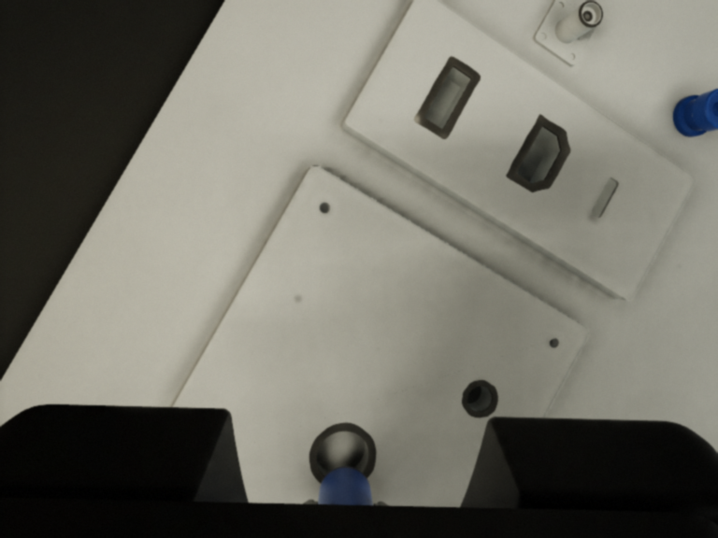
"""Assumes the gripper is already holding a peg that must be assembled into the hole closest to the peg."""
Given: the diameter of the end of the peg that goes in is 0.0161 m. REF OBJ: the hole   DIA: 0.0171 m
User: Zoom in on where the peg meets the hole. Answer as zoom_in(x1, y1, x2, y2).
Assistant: zoom_in(250, 358, 430, 538)
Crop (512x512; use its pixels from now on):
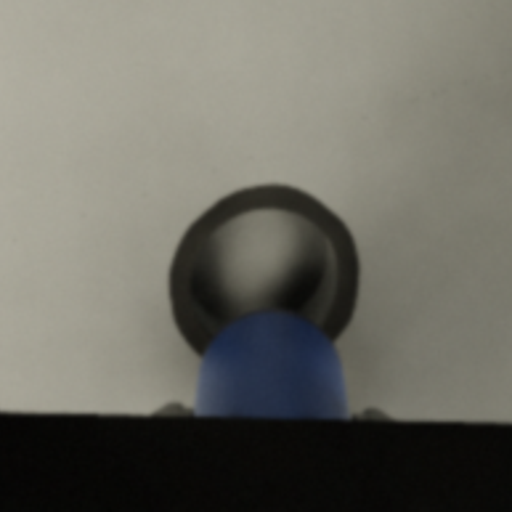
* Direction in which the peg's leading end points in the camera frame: [-0.02, 0.07, 1.00]

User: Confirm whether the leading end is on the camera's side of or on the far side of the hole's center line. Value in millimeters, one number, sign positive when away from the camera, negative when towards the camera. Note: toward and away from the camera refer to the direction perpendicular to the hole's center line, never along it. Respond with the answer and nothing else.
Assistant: +8.5

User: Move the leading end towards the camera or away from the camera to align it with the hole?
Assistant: Towards

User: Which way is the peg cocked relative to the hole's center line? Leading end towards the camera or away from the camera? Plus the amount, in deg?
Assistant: 9° away

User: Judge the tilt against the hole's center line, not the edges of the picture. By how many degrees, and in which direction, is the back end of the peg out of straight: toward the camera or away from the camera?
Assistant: 9°, toward the camera
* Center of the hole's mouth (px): [265, 283]
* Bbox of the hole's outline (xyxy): [190, 208, 339, 357]

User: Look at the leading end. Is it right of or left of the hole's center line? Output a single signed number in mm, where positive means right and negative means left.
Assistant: -2.9

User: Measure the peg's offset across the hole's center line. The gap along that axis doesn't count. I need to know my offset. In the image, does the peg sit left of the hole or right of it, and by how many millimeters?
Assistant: Left of it, 2.9 mm
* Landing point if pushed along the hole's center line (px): [264, 360]

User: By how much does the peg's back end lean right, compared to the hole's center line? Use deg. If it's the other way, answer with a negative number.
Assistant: -6
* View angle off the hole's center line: 23°
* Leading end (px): [271, 381]
